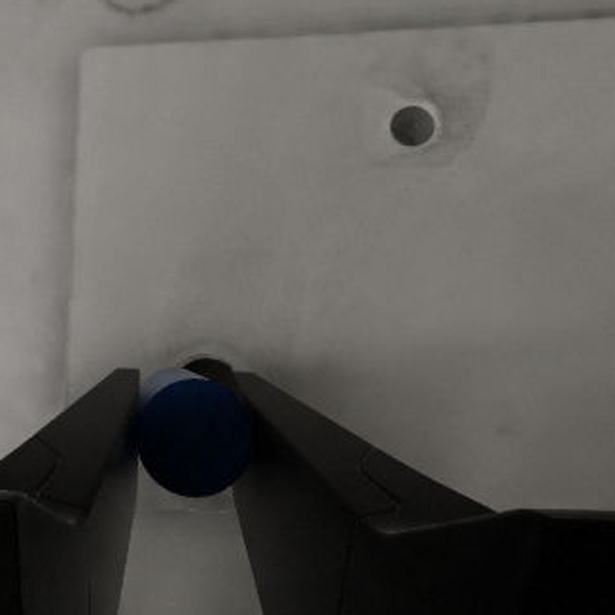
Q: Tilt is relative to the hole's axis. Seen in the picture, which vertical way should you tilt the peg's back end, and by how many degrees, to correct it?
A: Up, 4°
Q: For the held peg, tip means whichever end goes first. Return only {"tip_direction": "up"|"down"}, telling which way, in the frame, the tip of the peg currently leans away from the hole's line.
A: {"tip_direction": "up"}
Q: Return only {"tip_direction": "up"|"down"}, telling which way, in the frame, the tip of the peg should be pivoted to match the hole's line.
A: {"tip_direction": "down"}
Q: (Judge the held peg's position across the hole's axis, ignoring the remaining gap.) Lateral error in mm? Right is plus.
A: -6.3 mm
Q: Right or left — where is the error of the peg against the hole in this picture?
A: Left
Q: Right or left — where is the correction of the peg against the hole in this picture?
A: Right
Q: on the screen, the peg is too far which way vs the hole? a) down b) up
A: a
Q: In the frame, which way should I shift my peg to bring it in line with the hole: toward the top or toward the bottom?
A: top
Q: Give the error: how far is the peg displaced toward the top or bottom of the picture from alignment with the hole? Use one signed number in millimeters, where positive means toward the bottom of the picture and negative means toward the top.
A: +2.2 mm
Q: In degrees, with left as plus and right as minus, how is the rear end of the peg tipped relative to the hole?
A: -8°
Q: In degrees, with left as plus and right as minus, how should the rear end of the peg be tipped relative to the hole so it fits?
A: +8°
